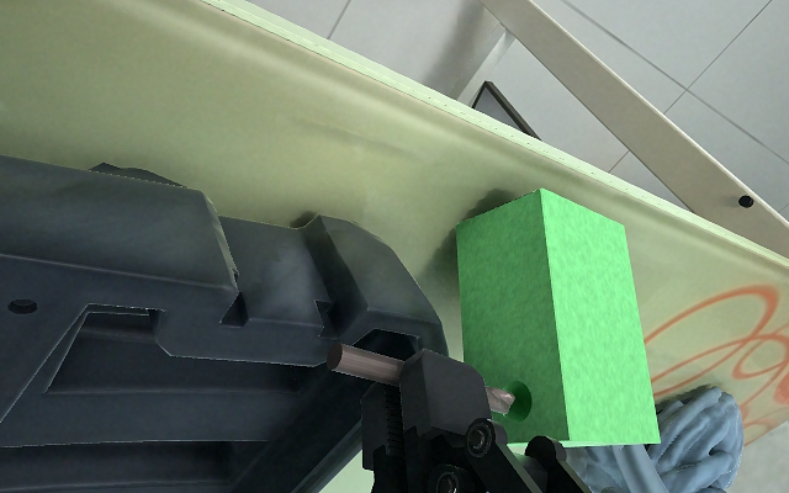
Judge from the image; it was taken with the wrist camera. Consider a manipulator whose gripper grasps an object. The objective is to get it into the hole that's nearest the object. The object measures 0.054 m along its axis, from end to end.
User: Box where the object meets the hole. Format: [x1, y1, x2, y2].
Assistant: [460, 350, 590, 480]
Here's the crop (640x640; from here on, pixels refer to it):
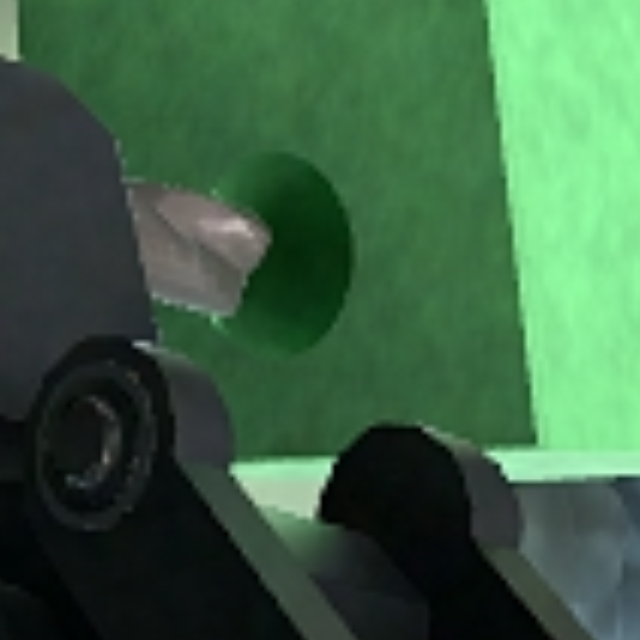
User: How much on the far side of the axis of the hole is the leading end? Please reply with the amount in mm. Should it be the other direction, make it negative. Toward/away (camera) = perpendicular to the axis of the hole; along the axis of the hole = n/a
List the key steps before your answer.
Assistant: Leading end at (251, 264), hole at (272, 254)
Gap along the axis ≈ 5.1 mm
Pushed straight in, it lands at (314, 269)
Its miss has a component of 42.2 px to the near side
Scale that way ≈ 15.29 px/mm
Offset = 42.2 / 15.29 = 2.8 mm
Answer: -2.8
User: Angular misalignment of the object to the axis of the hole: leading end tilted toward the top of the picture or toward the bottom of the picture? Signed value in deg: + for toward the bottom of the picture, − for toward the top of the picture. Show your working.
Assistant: Leading end at (251, 264)
10 mm back along its center line: (118, 228)
If it were straight, that would be at (122, 253)
The difference has a component of 25.2 px toward the top of the picture
At about 21.11 px/mm, that's 25.2 / 21.11 = 1.2 mm
Its back end leans asin(1.2 / 10) = 7° that way, so its leading end points toward the bottom of the picture
Answer: 7
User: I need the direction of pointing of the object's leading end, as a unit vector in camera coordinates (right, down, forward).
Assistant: [0.77, 0.33, 0.55]
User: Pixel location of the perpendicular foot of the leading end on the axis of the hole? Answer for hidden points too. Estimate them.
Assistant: (210, 249)
